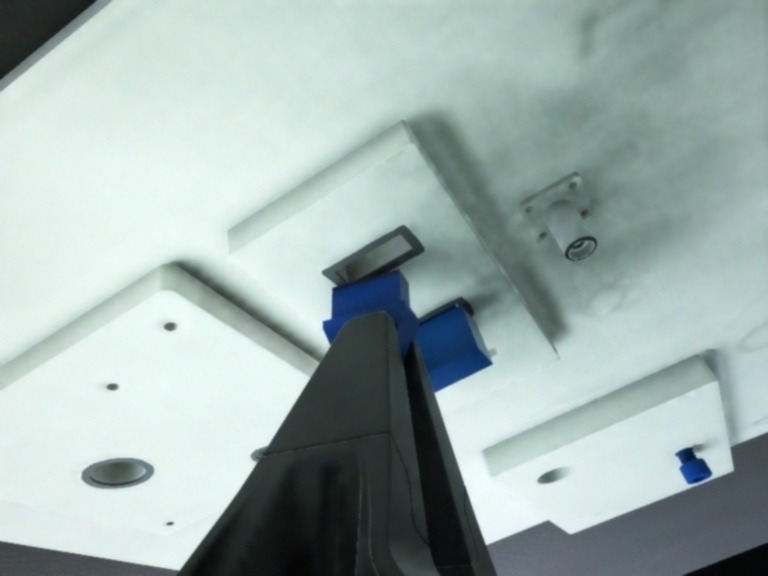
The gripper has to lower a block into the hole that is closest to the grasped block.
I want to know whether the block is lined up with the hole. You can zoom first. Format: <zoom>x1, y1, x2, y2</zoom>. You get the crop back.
<zoom>270, 160, 440, 330</zoom>
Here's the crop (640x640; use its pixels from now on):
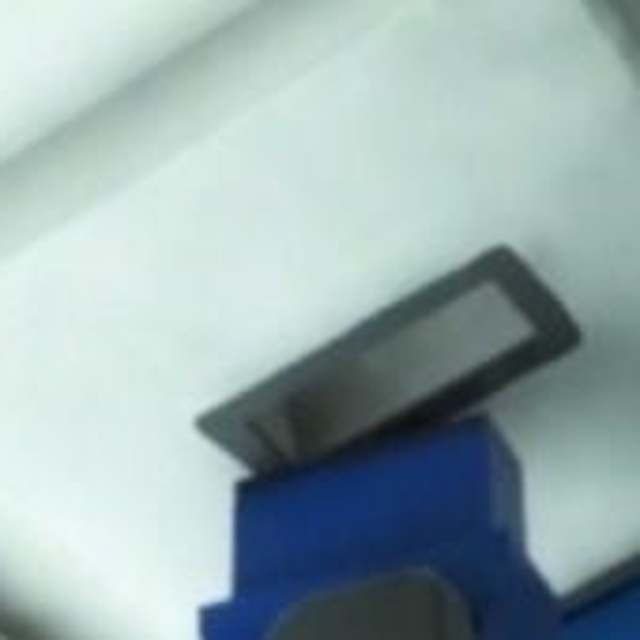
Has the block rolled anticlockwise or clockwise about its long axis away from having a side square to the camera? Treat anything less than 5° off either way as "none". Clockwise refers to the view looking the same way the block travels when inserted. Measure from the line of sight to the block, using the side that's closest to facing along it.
Anticlockwise
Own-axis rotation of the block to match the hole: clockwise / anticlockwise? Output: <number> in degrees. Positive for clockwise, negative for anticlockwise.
-5.6
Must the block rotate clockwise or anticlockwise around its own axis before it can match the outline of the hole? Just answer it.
Anticlockwise
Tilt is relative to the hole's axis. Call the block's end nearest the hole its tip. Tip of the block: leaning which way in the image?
Right
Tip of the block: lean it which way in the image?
Left
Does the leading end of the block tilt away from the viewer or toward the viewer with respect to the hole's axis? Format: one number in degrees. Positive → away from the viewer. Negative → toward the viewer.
-2.9
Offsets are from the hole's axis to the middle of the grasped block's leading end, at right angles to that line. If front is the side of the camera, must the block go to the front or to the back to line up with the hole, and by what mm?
To the front, 5 mm.
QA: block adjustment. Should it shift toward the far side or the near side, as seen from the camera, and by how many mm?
Near side, 5 mm
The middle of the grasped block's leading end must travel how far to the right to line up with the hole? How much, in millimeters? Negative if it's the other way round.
3
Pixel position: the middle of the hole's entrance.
[393, 380]
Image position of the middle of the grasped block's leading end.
[377, 473]
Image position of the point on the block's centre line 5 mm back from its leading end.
[378, 535]
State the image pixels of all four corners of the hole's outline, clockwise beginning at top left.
[241, 421], [492, 277], [544, 339], [301, 476]
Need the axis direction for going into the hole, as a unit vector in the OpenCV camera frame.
[-0.22, -0.74, 0.63]
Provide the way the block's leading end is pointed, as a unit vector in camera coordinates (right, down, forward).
[-0.03, -0.81, 0.58]
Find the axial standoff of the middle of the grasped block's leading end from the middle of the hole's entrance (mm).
3
